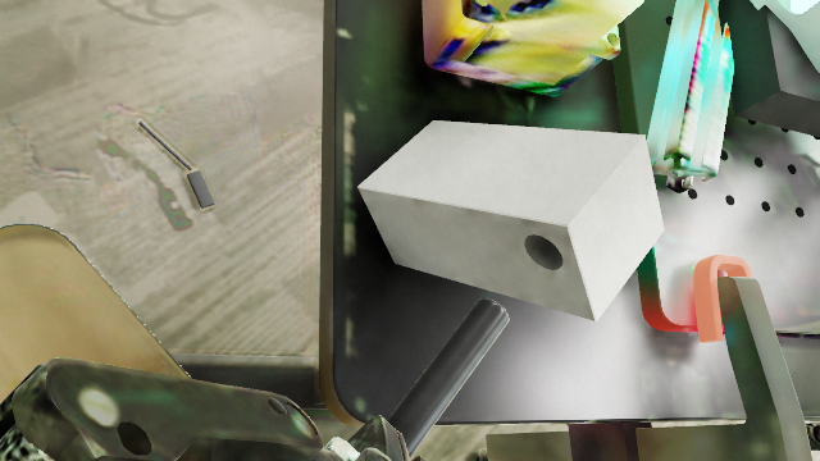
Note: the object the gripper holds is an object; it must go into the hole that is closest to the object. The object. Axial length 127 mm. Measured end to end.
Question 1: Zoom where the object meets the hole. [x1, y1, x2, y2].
[410, 200, 660, 450]
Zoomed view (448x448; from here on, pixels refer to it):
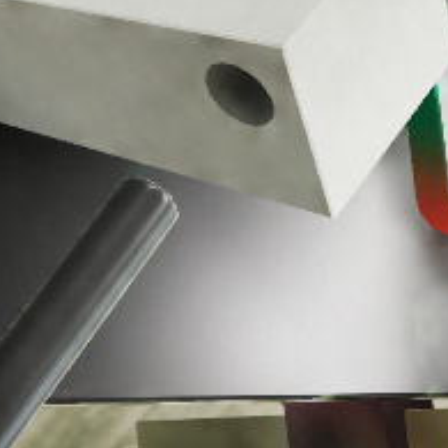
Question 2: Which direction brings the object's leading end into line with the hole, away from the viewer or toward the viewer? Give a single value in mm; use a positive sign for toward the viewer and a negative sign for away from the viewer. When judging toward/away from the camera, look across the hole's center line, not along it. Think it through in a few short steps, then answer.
Leading end at (153, 193), hole at (239, 94)
Gap along the axis ≈ 29.4 mm
Pushed straight in, it lands at (252, 78)
Its miss has a component of 21.0 px toward the viewer
Scale that way ≈ 3.36 px/mm
Offset = 21.0 / 3.36 = 6.2 mm
Final answer: -6.2
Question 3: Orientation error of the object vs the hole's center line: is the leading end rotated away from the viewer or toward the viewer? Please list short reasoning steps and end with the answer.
If it were straight, the object would be seen about 61° from end-on
It's seen about 67° from end-on
Its tail end leans 67 - 61 = 6° away from the viewer, so its leading end points toward the viewer
Final answer: toward
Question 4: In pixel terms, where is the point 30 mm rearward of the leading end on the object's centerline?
(44, 342)
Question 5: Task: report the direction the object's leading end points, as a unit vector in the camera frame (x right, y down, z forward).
[0.59, -0.70, 0.40]
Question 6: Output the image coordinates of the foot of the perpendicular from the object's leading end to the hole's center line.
(142, 208)
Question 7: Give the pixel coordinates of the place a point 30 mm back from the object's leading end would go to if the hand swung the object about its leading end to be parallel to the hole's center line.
(37, 329)
